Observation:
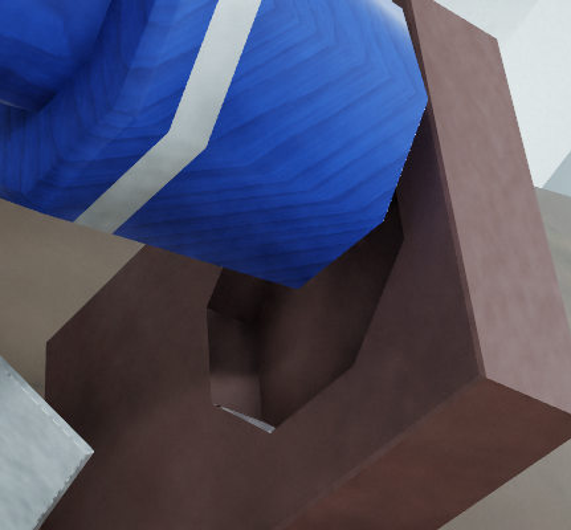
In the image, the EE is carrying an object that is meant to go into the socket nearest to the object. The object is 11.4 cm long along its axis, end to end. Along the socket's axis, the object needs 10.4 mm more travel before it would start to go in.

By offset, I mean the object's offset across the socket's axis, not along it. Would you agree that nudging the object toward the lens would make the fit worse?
Yes
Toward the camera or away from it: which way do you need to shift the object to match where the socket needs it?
Away
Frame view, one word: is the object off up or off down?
up
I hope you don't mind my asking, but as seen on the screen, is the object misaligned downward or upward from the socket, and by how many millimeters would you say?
Upward, 26.5 mm
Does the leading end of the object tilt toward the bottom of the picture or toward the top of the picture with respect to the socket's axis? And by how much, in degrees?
up, 1°
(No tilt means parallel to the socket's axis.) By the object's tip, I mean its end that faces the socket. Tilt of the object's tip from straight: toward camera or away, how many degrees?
Away, 6°
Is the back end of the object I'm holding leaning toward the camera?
Yes.
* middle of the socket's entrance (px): x=297, y=276
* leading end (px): x=314, y=141
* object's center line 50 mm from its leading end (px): x=111, y=44
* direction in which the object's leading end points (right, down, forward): [0.70, 0.29, 0.65]
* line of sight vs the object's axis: 54°
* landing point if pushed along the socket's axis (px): x=354, y=161
